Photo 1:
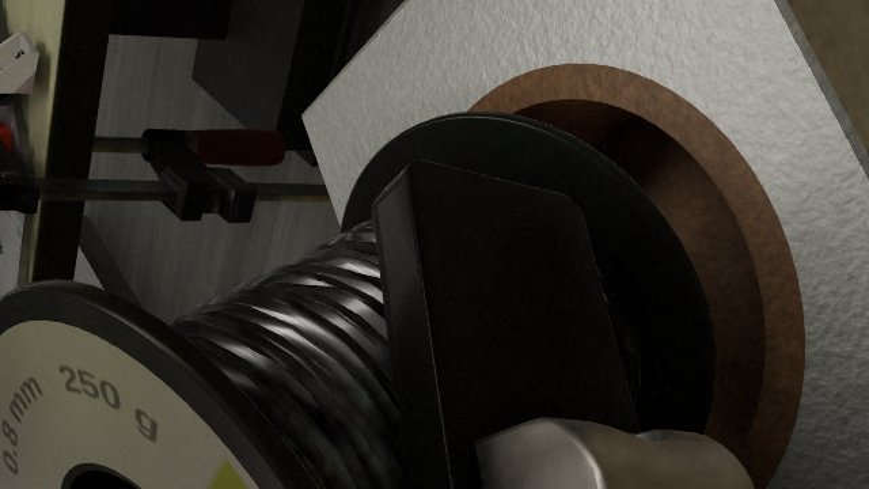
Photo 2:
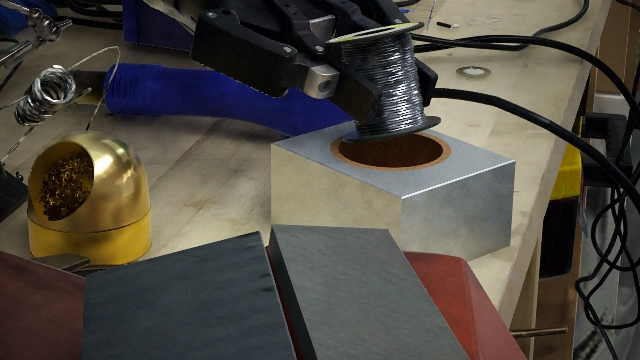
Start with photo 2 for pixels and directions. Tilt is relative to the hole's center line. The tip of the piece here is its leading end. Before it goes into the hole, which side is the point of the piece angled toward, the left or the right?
It's angled toward the right.
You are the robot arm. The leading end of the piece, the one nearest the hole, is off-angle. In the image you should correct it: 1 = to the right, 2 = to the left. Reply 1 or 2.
2
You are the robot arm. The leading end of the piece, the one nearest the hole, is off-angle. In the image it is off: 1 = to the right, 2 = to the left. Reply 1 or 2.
1
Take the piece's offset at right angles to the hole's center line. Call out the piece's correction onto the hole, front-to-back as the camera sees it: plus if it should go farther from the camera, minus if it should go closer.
+0.6 mm
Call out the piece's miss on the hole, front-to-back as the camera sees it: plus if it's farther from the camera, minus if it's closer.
-0.6 mm
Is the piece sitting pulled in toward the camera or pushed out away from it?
Pulled in toward the camera, 0.6 mm.
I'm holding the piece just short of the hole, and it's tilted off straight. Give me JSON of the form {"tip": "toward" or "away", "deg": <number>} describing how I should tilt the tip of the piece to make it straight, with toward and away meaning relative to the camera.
{"tip": "away", "deg": 11}
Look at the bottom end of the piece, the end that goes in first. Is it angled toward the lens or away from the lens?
toward
